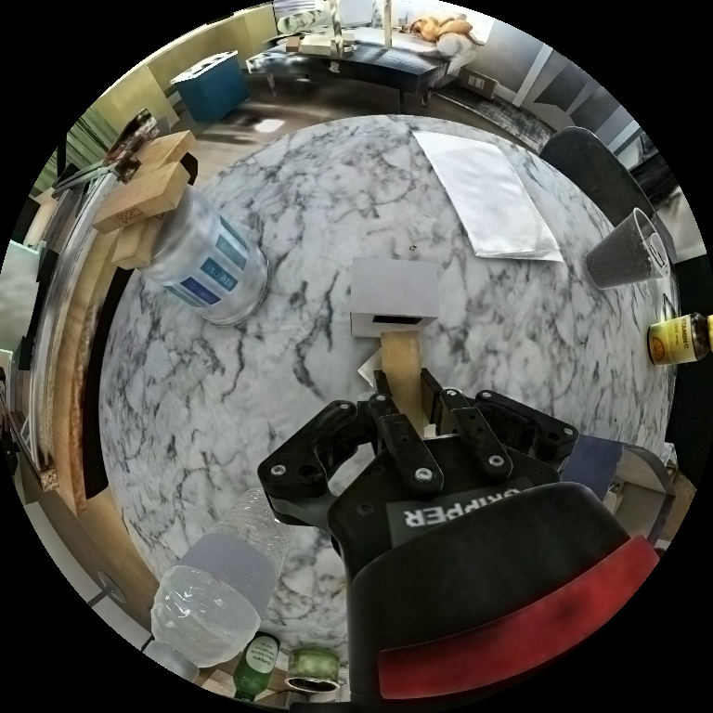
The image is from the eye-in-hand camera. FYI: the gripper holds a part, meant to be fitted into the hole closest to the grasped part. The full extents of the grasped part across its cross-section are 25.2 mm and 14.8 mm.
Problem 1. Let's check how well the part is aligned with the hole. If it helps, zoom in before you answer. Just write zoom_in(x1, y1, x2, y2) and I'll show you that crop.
zoom_in(330, 290, 470, 430)
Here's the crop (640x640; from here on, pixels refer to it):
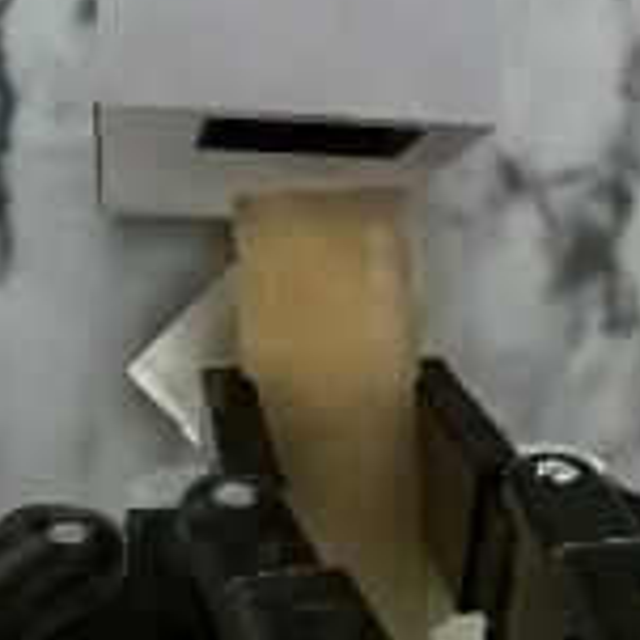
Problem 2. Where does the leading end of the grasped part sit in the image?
(317, 199)
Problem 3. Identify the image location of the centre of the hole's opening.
(306, 139)
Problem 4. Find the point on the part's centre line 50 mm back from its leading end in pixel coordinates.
(337, 540)
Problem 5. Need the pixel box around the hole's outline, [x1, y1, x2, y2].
[205, 119, 416, 157]
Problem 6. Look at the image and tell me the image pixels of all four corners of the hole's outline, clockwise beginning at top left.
(215, 119), (416, 130), (386, 157), (205, 148)
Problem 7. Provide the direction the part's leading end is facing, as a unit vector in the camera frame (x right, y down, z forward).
[-0.04, -0.99, 0.11]
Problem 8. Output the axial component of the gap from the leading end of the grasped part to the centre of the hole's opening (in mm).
7.3 mm
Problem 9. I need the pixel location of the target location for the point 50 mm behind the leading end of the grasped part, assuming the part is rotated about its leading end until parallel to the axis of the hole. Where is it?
(308, 540)
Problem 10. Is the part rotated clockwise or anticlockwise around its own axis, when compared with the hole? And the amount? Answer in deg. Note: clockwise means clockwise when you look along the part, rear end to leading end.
Anticlockwise, 9°
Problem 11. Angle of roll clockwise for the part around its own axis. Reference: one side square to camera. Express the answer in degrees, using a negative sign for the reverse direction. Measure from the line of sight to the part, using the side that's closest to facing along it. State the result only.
2
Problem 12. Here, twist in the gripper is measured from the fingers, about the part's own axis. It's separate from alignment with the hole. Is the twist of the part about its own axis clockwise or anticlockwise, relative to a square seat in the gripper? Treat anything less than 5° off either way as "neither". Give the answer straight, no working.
Anticlockwise
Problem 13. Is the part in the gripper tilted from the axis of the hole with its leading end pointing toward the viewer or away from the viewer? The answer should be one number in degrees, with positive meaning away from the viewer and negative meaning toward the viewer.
0
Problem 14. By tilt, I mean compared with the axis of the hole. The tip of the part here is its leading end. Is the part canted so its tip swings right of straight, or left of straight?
Left
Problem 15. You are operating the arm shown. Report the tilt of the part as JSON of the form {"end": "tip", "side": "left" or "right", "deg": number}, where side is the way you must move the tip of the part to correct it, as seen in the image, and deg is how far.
{"end": "tip", "side": "right", "deg": 5}
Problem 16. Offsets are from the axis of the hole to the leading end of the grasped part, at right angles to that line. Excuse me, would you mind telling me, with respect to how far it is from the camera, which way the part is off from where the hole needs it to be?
Too far from the camera
